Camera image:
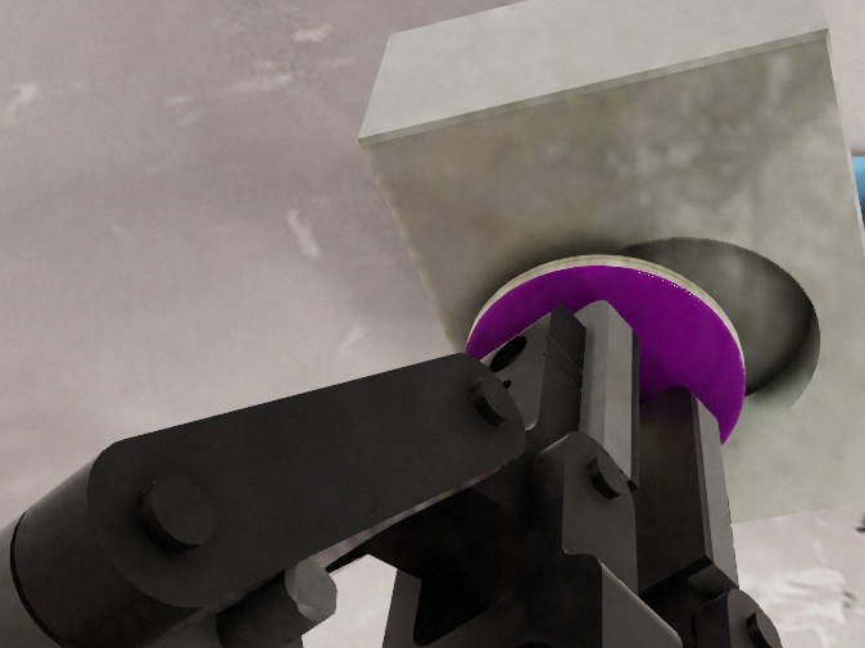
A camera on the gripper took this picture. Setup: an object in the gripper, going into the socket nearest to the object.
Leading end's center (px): x=604, y=372
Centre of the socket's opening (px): x=678, y=350
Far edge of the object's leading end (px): x=608, y=479
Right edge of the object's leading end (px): x=744, y=373
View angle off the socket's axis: 41 deg
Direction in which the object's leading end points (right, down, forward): [0.08, -0.52, 0.85]
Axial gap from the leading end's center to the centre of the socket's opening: 5.1 mm
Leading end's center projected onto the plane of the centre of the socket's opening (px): x=604, y=350
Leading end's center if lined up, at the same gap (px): x=679, y=372
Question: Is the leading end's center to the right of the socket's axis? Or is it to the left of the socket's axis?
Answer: Left
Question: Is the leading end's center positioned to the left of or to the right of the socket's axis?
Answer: Left
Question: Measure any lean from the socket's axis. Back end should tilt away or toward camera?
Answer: away
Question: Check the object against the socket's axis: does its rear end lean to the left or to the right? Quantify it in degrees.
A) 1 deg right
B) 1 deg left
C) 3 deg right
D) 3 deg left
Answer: D
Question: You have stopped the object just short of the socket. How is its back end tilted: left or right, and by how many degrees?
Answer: Left, 3°
